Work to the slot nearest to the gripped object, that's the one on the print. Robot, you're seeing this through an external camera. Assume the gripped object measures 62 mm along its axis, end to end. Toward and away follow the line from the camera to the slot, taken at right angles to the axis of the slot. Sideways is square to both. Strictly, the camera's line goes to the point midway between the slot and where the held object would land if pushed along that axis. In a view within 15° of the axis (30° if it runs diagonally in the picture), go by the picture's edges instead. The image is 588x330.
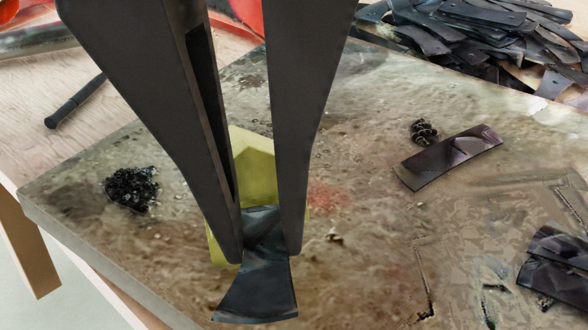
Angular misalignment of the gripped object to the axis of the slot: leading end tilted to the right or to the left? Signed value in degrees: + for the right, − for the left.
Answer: 12
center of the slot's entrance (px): (257, 201)
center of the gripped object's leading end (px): (260, 207)
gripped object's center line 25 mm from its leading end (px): (258, 243)
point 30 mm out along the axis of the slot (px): (275, 232)
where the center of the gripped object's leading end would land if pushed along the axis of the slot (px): (257, 202)
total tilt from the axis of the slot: 12°
